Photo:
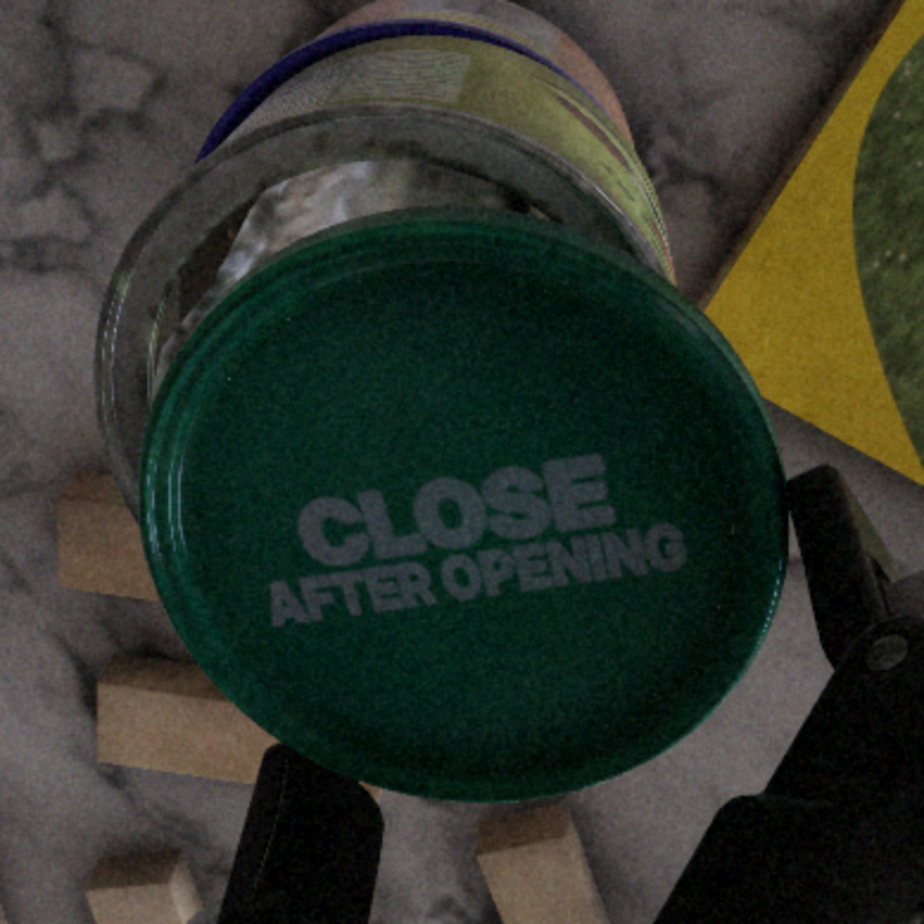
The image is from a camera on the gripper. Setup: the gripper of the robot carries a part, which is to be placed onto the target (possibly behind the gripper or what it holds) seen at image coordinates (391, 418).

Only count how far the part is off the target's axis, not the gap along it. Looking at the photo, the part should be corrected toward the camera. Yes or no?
Yes
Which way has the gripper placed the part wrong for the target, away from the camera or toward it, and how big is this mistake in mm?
Away from the camera, 8.2 mm.
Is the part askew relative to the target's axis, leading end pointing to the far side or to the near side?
Near side
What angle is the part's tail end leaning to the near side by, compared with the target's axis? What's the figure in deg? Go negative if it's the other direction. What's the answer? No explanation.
-2
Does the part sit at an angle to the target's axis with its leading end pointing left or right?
Right
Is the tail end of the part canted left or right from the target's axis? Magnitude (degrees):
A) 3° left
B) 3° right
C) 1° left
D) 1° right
A
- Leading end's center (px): (461, 522)
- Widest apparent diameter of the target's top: 612 px
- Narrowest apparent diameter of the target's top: 558 px
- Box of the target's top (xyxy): [91, 106, 698, 675]
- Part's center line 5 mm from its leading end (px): (456, 540)
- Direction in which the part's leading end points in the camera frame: [0.12, -0.49, 0.86]
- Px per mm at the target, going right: 7.2
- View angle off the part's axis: 29°
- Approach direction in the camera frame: [0.06, -0.46, 0.88]
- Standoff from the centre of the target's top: 10.5 mm
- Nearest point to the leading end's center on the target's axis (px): (382, 448)
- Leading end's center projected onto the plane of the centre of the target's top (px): (466, 489)
